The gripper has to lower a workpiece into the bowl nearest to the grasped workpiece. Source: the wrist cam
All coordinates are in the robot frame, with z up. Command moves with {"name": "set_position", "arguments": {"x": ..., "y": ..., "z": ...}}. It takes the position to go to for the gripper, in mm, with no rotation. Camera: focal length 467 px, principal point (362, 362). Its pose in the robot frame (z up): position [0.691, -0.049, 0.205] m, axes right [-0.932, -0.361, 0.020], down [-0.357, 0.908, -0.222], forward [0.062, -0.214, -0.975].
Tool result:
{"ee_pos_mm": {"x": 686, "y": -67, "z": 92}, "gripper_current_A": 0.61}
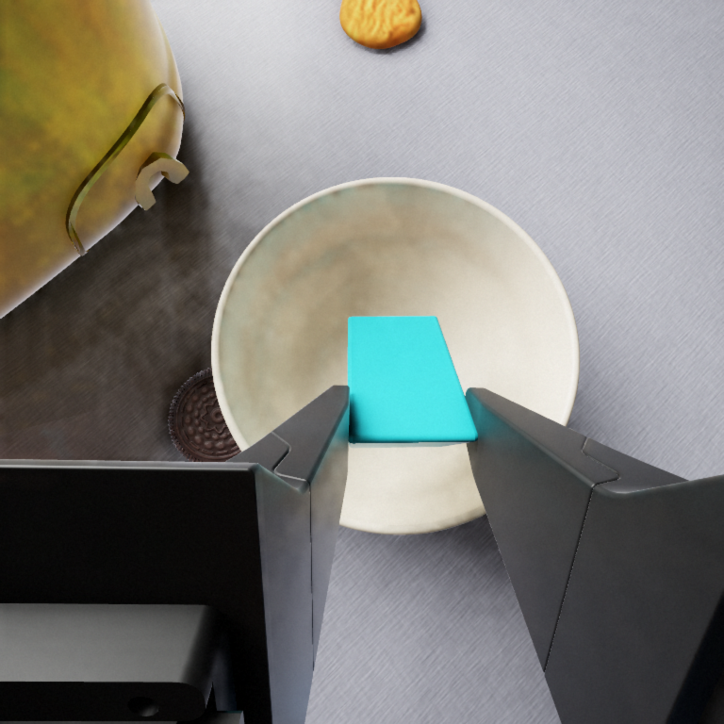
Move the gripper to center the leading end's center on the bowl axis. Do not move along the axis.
{"name": "set_position", "arguments": {"x": 690, "y": -80, "z": 92}}
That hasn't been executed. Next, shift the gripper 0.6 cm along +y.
{"name": "set_position", "arguments": {"x": 686, "y": -61, "z": 92}}
